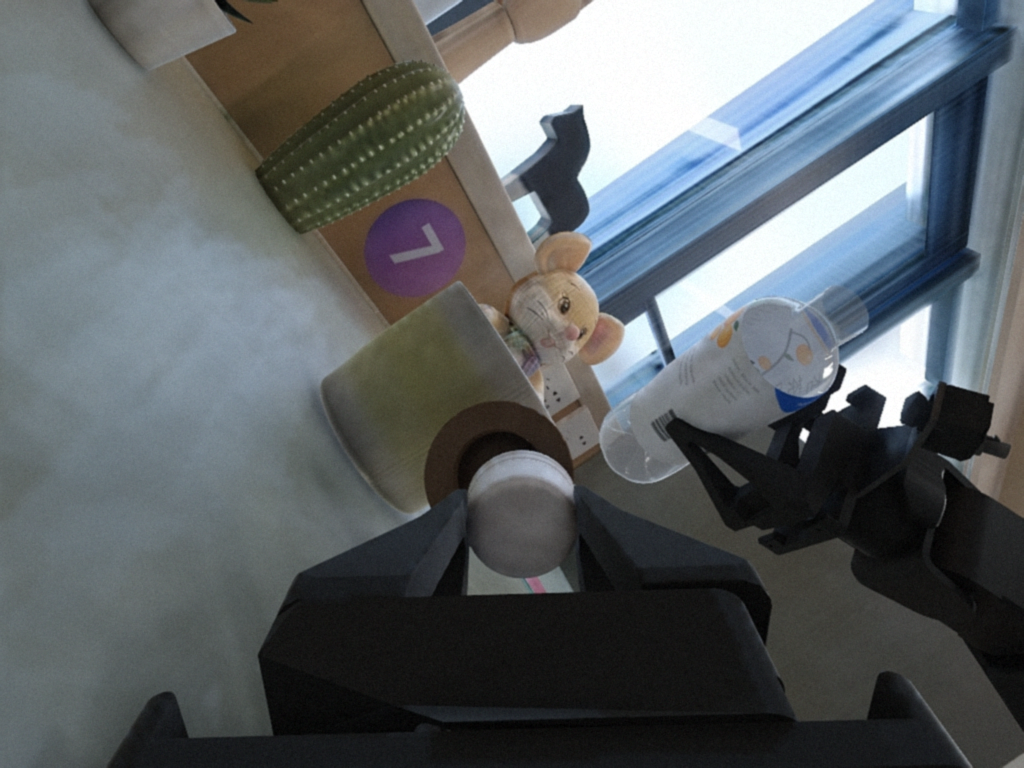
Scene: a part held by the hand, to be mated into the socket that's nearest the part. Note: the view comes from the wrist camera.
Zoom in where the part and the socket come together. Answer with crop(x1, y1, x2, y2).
crop(400, 340, 650, 590)
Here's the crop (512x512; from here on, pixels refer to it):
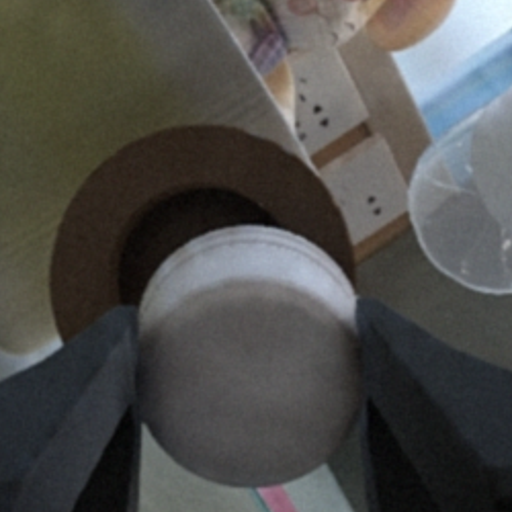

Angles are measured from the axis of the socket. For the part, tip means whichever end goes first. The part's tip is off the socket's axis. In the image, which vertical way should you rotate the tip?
Down

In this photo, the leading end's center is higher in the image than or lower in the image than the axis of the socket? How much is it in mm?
lower, 8.2 mm

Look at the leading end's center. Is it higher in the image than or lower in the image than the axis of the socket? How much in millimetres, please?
lower, 8.2 mm
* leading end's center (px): [249, 330]
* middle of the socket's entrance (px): [201, 276]
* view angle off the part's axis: 25 deg
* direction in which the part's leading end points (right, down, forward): [0.00, -0.24, 0.97]

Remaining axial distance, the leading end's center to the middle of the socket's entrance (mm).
Unclear from nearly end-on: probably 32 to 56 mm. A side view would settle it.
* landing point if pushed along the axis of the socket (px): [263, 325]
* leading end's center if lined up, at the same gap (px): [174, 271]
